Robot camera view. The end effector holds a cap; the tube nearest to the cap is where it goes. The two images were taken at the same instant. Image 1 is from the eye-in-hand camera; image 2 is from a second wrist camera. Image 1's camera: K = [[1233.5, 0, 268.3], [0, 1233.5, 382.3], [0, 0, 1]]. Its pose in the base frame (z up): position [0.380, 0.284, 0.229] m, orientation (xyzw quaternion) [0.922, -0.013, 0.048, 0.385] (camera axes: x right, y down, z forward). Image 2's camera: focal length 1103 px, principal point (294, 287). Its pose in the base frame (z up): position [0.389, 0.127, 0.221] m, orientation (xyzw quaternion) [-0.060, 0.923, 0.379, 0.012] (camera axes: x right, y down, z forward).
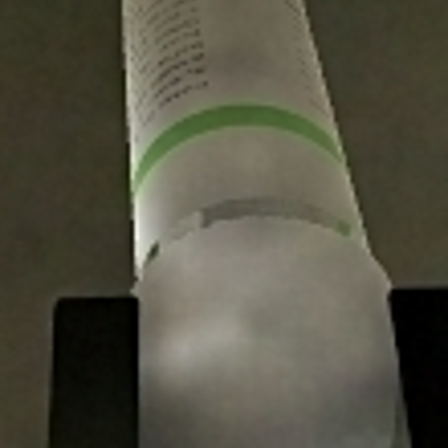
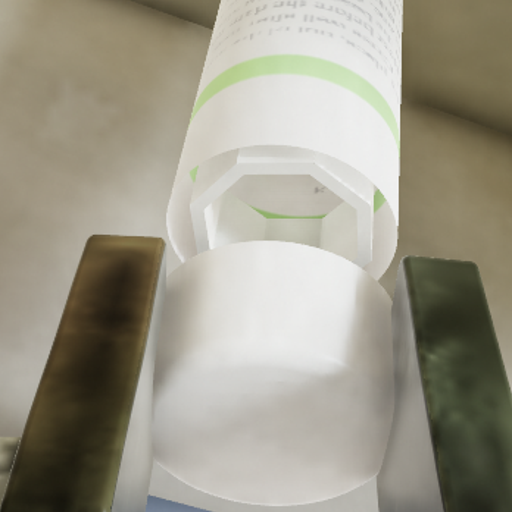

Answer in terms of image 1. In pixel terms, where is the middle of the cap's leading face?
(261, 317)
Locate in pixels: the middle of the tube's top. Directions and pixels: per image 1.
(257, 288)
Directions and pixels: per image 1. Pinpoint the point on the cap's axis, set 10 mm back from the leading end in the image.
(269, 395)
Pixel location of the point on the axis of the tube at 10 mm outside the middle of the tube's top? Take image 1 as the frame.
(266, 357)
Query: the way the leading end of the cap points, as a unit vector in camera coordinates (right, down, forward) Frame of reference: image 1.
[-0.07, -0.71, 0.70]
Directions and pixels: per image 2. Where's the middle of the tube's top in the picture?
(281, 233)
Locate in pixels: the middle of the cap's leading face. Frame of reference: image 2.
(275, 327)
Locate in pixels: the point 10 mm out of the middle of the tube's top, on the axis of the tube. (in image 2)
(273, 302)
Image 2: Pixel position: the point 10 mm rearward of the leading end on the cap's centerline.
(269, 405)
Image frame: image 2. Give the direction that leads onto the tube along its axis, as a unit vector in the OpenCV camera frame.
[0.07, -0.70, 0.71]
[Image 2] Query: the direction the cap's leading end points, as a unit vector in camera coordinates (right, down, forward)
[0.04, -0.70, 0.71]
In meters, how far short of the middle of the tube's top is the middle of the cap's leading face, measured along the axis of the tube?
0.0092 m
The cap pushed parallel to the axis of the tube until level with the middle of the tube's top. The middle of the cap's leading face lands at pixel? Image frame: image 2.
(282, 264)
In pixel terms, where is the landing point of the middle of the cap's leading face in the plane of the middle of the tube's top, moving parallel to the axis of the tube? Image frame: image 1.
(252, 254)
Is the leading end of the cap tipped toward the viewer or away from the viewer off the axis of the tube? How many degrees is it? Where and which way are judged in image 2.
away, 0.2 degrees
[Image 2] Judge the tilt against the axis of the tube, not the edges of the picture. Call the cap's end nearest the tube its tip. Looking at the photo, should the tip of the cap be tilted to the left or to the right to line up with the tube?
To the right.
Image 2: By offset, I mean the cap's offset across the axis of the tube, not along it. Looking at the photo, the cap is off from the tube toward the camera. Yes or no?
No
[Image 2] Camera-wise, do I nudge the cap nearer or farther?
nearer
